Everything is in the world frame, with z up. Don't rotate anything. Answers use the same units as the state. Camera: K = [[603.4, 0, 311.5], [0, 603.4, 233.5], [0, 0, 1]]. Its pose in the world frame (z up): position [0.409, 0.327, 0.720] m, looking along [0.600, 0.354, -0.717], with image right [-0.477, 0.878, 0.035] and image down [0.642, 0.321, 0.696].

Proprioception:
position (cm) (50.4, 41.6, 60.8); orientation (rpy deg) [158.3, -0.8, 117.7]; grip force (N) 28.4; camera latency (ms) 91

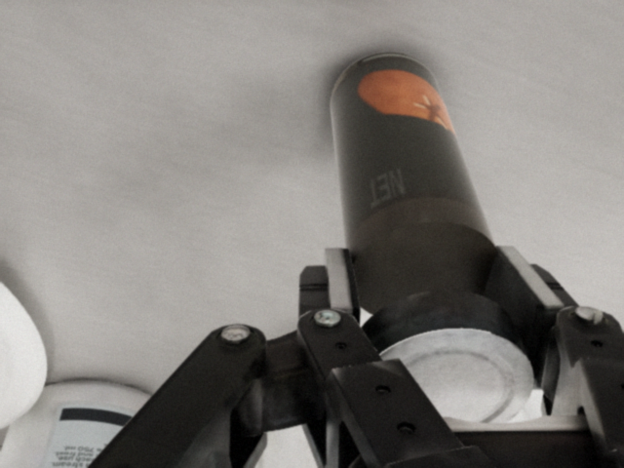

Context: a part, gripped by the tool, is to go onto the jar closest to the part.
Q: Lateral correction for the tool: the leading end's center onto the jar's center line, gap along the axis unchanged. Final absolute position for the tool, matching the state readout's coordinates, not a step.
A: (50.1, 41.6, 60.8)
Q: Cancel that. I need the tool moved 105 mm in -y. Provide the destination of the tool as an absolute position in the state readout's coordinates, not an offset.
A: (50.4, 31.1, 60.8)
